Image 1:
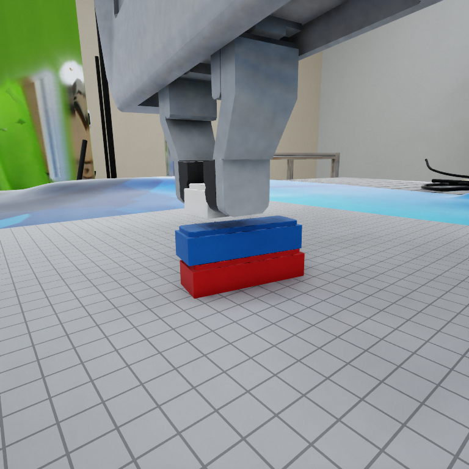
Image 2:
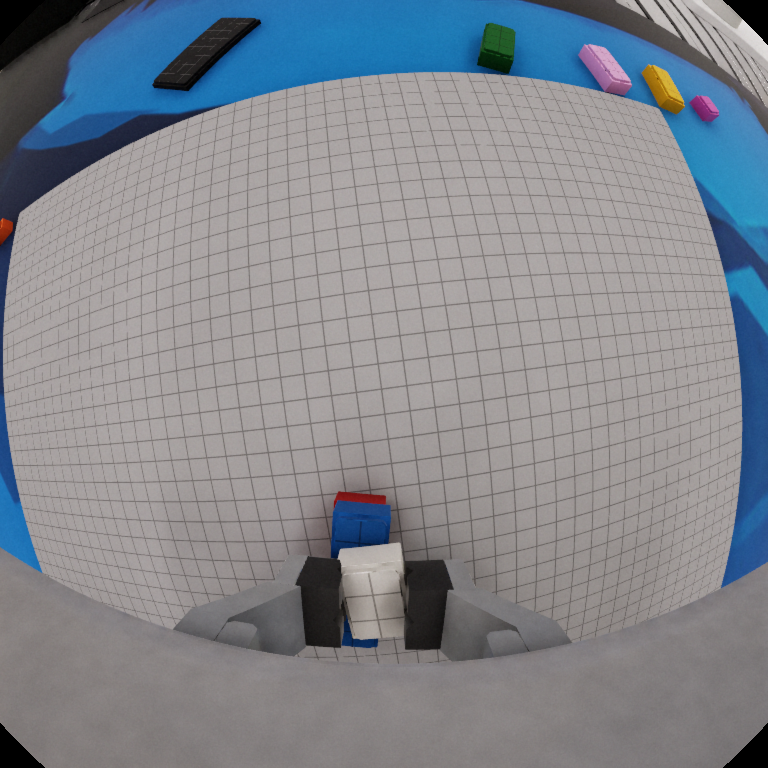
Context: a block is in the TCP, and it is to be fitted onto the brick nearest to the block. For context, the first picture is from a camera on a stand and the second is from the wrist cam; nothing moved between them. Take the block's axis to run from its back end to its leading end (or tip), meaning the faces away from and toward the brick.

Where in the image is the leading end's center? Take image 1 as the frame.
(221, 213)
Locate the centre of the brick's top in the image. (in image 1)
(240, 222)
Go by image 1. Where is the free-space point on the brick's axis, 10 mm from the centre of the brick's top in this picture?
(240, 196)
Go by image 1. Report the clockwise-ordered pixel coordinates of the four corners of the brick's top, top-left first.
(177, 224), (279, 214), (299, 219), (189, 232)
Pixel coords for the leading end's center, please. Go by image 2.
(376, 583)
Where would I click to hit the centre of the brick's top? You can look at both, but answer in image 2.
(355, 591)
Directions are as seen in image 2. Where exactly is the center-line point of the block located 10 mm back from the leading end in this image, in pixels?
(375, 604)
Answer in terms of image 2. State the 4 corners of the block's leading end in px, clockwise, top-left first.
(339, 548), (400, 542), (410, 612), (355, 617)
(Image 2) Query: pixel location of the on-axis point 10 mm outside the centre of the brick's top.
(352, 611)
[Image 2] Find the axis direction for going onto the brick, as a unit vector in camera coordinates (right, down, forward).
[0.01, 0.00, 1.00]
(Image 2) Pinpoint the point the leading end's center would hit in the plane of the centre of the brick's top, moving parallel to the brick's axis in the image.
(376, 577)
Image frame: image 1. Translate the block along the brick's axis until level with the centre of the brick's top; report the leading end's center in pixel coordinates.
(221, 221)
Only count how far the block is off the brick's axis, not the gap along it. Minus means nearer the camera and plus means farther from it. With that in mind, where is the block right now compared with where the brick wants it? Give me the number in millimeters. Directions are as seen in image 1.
+2.5 mm
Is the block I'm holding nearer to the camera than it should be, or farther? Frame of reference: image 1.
It's farther than it should be.
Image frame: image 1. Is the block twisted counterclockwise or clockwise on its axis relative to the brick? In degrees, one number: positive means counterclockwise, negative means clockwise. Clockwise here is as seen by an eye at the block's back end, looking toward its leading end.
13
